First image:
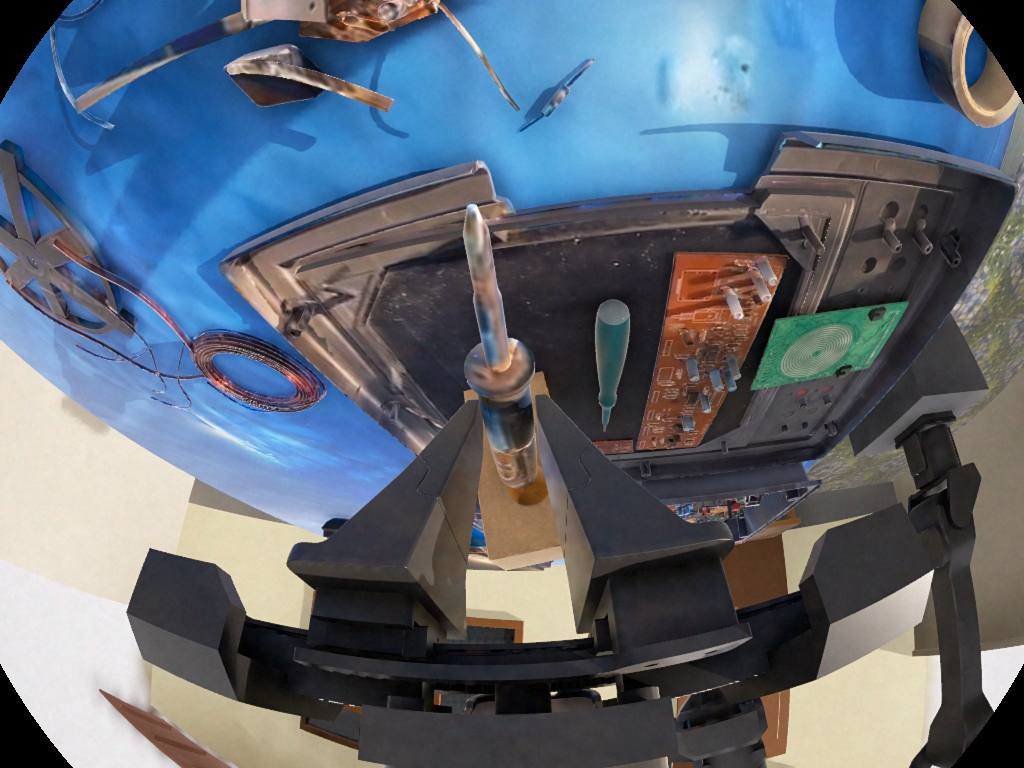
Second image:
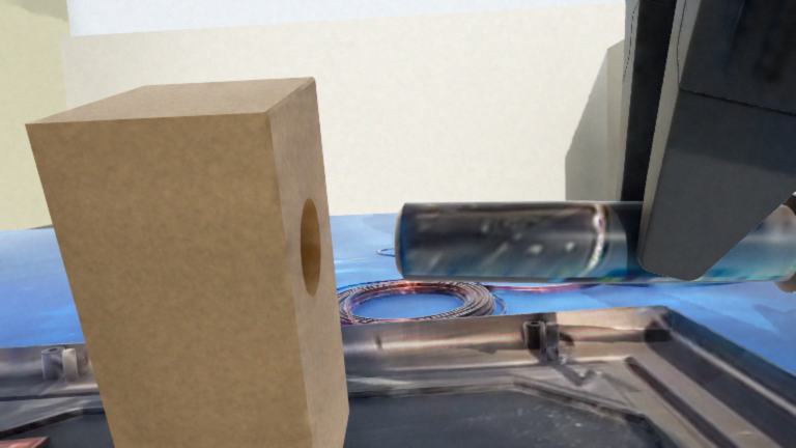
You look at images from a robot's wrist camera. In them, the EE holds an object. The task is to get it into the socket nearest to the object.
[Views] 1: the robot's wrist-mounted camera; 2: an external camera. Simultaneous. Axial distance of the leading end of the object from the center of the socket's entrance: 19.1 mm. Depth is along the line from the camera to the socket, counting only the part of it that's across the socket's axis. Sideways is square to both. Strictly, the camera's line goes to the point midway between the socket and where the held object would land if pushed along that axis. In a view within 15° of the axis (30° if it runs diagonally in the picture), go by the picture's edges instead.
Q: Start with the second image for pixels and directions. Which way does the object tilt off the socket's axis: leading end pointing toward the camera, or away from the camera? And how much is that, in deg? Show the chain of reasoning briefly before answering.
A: If it were straight, the object would be seen about 87° from end-on
It's seen about 81° from end-on
Its tail end leans 87 - 81 = 6° toward the camera, so its leading end points away from the camera
=> away, 6°
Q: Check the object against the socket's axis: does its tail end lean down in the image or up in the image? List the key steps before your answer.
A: Leading end at [399, 241]
50 mm back along its center line: [638, 242]
If it were straight, that would be at [631, 233]
The difference has a component of 9.3 px down in the image
At about 4.75 px/mm, that's 9.3 / 4.75 = 2.0 mm
Its tail end leans asin(2.0 / 50) = 2° that way, so its leading end points up in the image
=> down
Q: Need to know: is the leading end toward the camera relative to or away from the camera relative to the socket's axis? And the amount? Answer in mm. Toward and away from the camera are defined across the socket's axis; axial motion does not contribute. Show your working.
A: The second image: leading end at [399, 241], socket at [311, 247]
The first image: leading end at [518, 471], socket at [528, 484]
Let g be the gap along the axis, d the offset away from the second image's camera, and s the offset downward in the second image
s ≈ -0.6 mm
In the second image it looks 19.1 mm out along the axis: 0.98 g + 0.2 d = 19.1
In the first image it looks -1.8 mm across the axis (right is positive): -0.82 d + 0.57 s = -1.8
Solving: g = 19.1 mm, d = 1.8 mm
=> away, 1.8 mm
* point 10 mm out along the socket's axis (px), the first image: [525, 477]
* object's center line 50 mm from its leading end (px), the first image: [508, 417]
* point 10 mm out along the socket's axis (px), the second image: [356, 245]
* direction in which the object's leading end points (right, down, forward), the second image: [-0.99, 0.00, 0.15]
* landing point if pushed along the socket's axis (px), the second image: [313, 244]
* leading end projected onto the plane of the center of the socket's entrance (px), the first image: [524, 485]
